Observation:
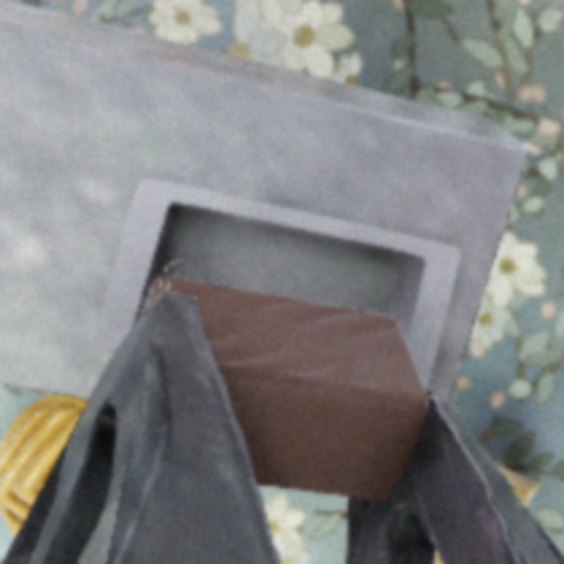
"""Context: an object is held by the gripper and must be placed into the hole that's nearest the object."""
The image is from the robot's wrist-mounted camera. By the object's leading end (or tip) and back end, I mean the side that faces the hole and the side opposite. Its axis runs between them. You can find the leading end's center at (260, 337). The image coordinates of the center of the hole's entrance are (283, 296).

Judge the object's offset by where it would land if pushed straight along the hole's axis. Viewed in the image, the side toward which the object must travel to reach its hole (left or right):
Right
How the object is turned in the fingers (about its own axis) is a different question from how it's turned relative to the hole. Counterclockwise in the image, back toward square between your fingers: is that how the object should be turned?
No
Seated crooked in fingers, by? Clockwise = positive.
-14°
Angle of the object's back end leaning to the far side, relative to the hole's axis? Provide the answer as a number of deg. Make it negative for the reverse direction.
12
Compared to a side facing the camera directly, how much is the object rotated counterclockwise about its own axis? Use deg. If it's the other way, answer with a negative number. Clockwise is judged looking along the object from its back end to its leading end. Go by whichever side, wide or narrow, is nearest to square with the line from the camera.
-29
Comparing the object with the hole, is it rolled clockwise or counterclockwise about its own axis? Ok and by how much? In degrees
0°
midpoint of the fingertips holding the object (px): (285, 380)
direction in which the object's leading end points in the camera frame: [-0.17, -0.57, 0.80]
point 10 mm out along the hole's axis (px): (294, 321)
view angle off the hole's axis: 20°
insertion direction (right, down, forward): [-0.15, -0.38, 0.91]
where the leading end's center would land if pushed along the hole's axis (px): (251, 309)
